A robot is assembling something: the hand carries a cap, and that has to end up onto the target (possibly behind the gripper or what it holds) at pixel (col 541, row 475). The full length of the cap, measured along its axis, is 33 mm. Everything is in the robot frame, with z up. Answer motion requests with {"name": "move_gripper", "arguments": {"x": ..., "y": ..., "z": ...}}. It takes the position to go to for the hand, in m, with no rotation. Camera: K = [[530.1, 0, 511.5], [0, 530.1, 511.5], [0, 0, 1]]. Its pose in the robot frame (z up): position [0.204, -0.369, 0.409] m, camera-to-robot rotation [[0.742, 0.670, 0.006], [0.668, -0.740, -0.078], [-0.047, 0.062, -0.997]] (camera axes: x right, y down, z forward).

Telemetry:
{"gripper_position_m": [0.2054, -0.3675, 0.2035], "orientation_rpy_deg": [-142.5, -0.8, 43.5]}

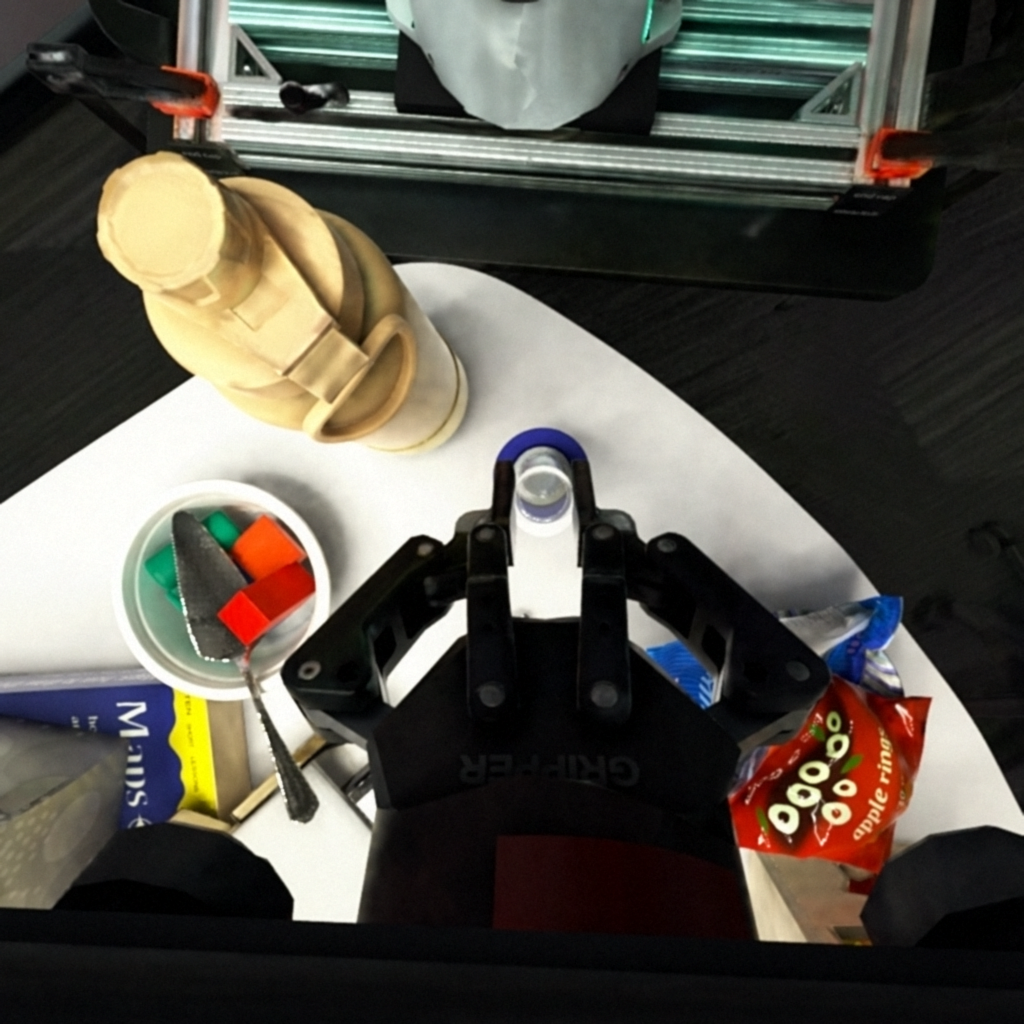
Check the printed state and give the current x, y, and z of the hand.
[0.2054, -0.3675, 0.2035]

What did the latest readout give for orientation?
[-142.5, -0.8, 43.5]

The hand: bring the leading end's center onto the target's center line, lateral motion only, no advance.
{"name": "move_gripper", "arguments": {"x": 0.1972, "y": -0.3593, "z": 0.2035}}
